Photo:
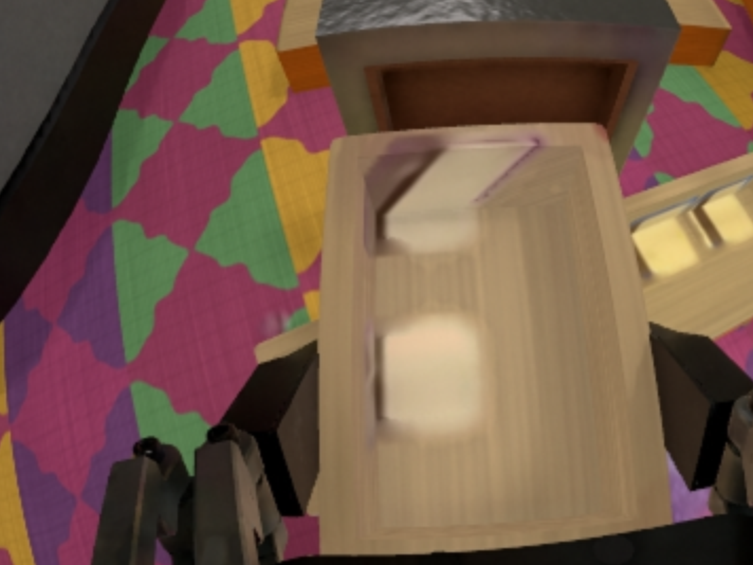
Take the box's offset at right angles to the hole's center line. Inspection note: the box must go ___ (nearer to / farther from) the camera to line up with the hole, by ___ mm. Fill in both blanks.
Farther from, 6 mm

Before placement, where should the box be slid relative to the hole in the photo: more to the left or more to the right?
It should be slid more to the right.

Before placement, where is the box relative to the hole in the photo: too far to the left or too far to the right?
It's too far to the left.
